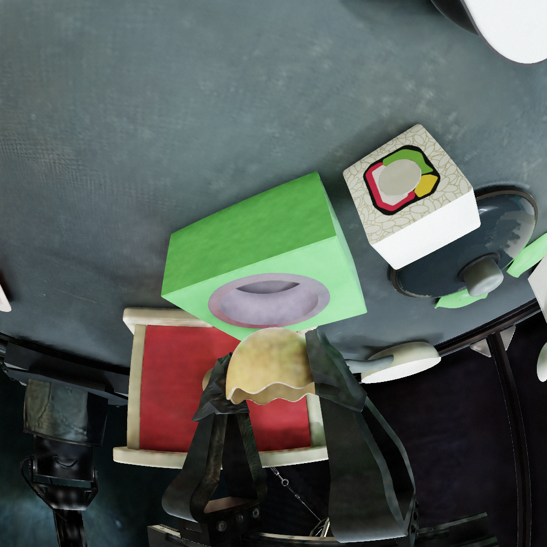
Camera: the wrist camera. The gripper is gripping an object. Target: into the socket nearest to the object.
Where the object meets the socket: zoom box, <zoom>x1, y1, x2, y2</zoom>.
<zoom>150, 200, 350, 400</zoom>
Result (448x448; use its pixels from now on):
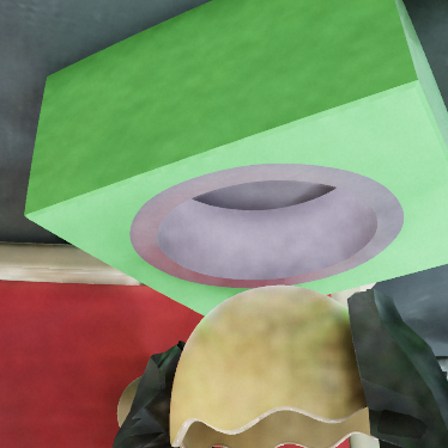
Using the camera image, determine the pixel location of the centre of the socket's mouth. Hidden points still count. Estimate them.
[267, 237]
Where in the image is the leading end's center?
[272, 293]
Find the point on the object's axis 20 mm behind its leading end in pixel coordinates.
[280, 389]
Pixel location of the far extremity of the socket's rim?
[271, 279]
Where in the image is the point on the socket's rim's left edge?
[158, 245]
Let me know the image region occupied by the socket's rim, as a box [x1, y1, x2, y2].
[157, 180, 377, 279]
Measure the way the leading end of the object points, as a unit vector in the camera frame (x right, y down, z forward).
[-0.08, -0.83, 0.55]
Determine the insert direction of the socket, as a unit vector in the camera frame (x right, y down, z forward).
[-0.08, -0.84, 0.54]
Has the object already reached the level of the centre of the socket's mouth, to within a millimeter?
No
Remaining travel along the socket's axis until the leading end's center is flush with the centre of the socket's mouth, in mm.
7.8 mm
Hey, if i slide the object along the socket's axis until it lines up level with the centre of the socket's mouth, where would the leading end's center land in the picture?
[269, 258]
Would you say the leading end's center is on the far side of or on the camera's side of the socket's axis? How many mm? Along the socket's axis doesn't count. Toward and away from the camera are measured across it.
9.8 mm to the far side
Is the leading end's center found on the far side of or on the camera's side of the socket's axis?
Far side
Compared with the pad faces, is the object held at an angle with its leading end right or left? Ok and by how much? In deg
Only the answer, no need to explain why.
1° right
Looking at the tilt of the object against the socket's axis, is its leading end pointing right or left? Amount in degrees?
0°
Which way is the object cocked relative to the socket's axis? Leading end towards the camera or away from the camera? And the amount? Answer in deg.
1° away
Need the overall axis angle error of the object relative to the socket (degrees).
1
